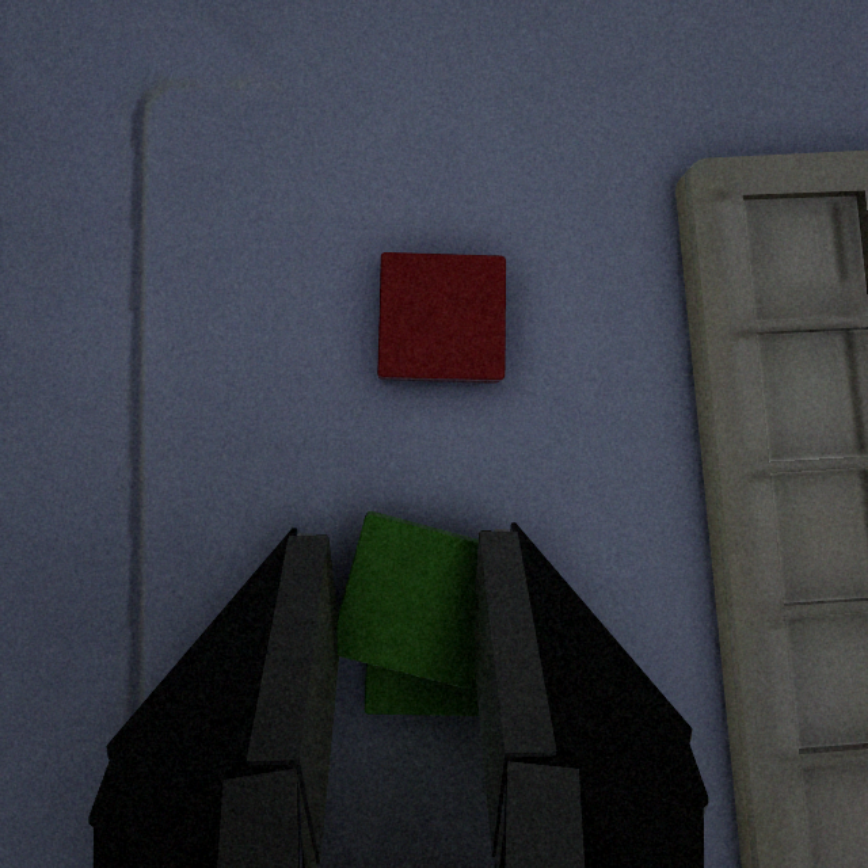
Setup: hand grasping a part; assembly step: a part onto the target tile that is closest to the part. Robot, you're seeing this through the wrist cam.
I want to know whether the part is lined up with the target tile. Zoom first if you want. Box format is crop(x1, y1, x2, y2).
crop(180, 340, 690, 850)
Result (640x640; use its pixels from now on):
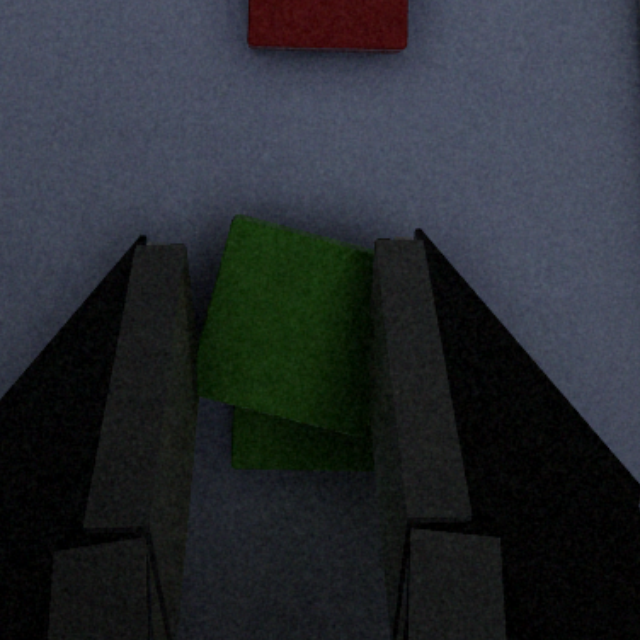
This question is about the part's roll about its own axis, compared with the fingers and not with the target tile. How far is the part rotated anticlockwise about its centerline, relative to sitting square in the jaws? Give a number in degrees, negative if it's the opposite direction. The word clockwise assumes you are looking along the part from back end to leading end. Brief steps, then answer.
Across its leading end, its midline runs from [210, 299] to [388, 345]
Square in the fingers, that would run from [207, 324] to [392, 320]
So it's rolled about 16° clockwise
Answer: -16
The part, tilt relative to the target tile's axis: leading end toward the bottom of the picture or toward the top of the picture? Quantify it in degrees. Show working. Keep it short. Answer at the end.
Leading end at [300, 322]
10 mm back along its center line: [300, 352]
If it were straight, that would be at [302, 335]
The difference has a component of 17.3 px toward the bottom of the picture
At about 7.97 px/mm, that's 17.3 / 7.97 = 2.2 mm
Its back end leans asin(2.2 / 10) = 13° that way, so its leading end points toward the top of the picture
Answer: up, 13°
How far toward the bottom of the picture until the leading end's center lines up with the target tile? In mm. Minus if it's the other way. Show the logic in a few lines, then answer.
Leading end at [300, 322], target tile at [316, 387]
Gap along the axis ≈ 16.5 mm
Pushed straight on, it lands at [297, 305]
Its miss has a component of 81.6 px toward the top of the picture
Scale that way ≈ 6.48 px/mm
Offset = 81.6 / 6.48 = 12.6 mm
Answer: 12.6
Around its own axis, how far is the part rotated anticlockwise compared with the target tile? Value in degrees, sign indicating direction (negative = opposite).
-13
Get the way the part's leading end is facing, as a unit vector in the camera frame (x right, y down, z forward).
[-0.02, -0.15, 0.99]
